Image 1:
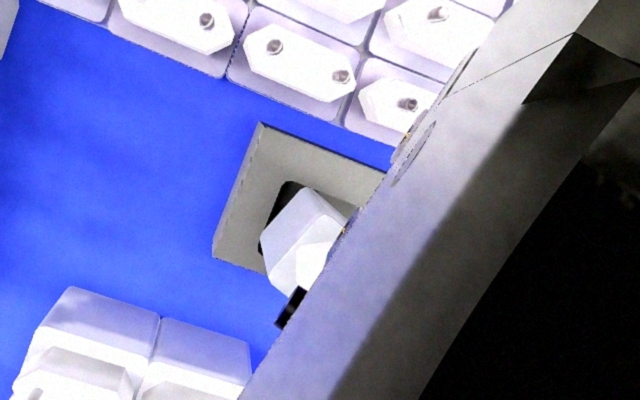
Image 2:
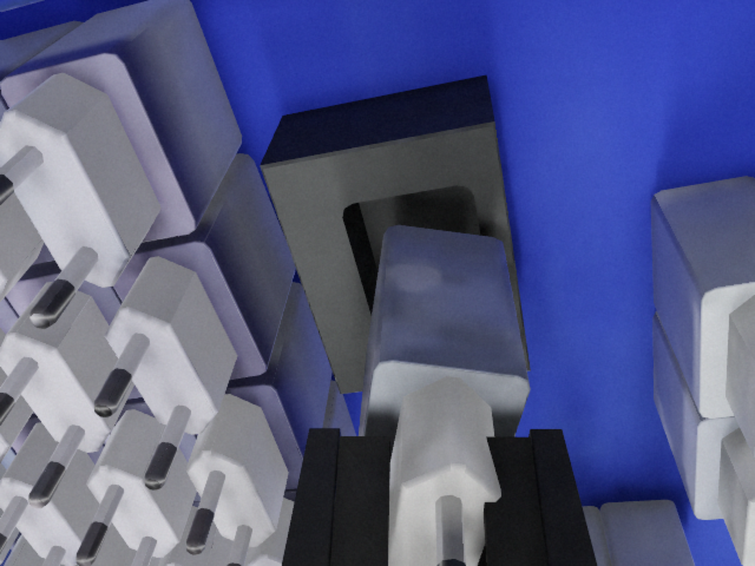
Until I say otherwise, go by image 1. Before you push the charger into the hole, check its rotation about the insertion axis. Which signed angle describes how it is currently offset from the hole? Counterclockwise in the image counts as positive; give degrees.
-20°

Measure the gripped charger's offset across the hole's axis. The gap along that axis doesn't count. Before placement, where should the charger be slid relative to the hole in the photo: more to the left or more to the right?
It should be slid more to the right.

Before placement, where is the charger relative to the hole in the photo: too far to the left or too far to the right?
It's too far to the left.

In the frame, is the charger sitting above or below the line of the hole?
Below
